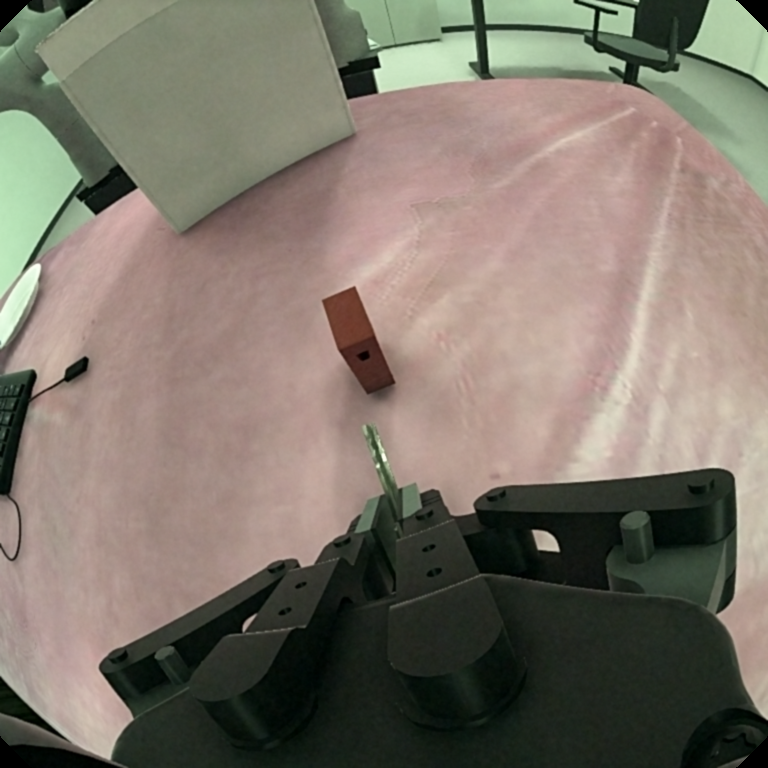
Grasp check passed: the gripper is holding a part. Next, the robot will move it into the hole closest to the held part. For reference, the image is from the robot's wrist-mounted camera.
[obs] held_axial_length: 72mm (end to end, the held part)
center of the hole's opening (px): (364, 356)
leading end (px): (368, 424)
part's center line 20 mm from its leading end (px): (385, 472)
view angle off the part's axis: 74°
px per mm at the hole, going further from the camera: 1.2
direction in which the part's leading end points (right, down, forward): [-0.33, -0.87, 0.35]
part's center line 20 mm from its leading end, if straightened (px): (385, 471)
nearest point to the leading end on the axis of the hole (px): (387, 419)

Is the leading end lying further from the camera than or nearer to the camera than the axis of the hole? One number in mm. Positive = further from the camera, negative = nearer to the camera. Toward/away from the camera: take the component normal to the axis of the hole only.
-2.9

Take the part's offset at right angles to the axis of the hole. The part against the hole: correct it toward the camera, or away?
away
